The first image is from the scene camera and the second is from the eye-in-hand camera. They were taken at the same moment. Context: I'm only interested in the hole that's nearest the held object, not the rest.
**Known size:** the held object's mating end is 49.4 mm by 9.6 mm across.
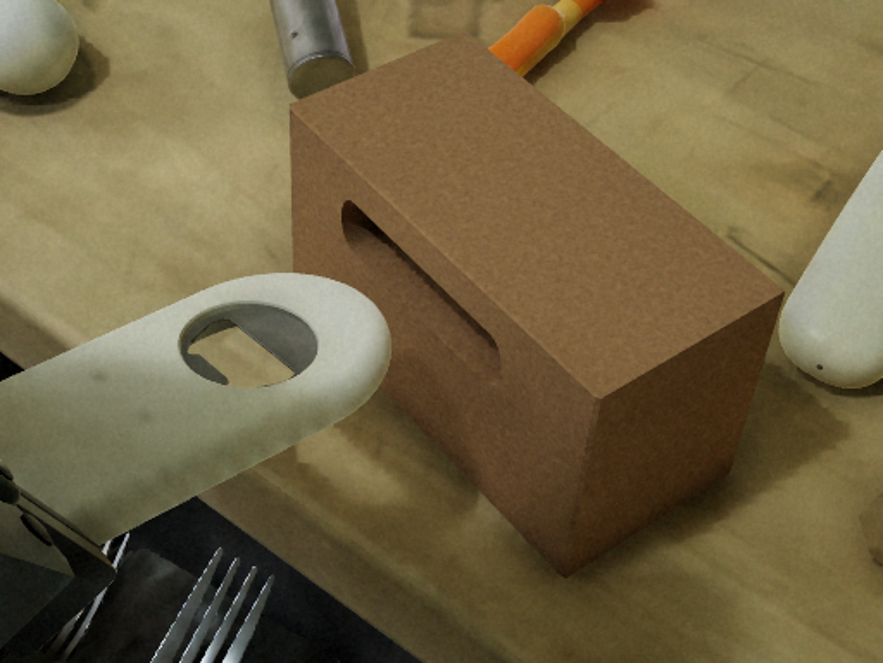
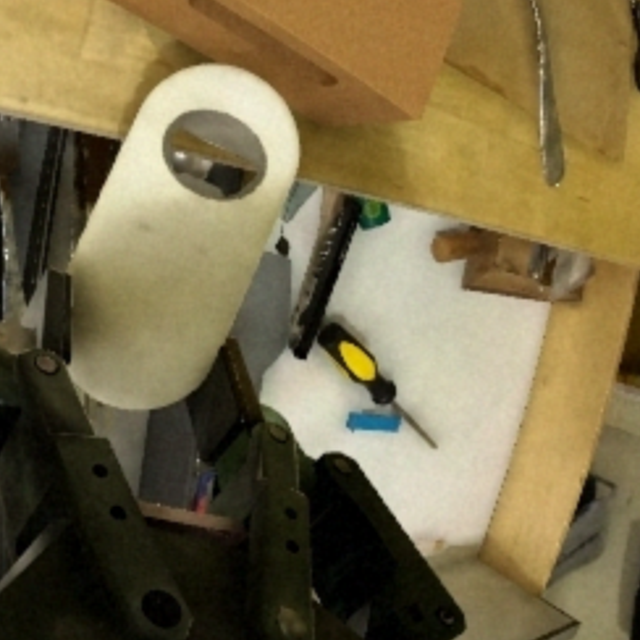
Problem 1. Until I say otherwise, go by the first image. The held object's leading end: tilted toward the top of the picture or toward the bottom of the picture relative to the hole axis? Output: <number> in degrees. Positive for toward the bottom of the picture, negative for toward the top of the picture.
0

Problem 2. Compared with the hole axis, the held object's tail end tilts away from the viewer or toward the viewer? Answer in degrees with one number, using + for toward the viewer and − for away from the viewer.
0

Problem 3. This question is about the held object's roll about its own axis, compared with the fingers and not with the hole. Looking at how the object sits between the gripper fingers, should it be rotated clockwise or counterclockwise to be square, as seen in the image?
Clockwise

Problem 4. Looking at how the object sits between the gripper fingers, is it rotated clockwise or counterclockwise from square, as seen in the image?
Counterclockwise

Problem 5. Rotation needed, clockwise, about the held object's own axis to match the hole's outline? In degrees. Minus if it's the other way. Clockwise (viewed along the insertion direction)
14

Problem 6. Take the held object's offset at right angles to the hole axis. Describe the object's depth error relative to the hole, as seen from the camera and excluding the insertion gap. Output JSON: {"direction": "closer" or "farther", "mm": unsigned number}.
{"direction": "closer", "mm": 1.4}

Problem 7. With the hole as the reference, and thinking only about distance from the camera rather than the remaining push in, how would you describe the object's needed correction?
Further from the camera
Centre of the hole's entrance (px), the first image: [417, 291]
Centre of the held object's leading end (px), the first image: [368, 304]
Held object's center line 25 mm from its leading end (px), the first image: [263, 356]
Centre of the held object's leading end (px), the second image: [250, 73]
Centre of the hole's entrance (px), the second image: [264, 42]
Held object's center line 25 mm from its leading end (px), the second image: [216, 148]
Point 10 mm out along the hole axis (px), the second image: [251, 70]
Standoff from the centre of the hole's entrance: 12.0 mm
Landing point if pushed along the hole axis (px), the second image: [266, 39]
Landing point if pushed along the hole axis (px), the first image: [415, 280]
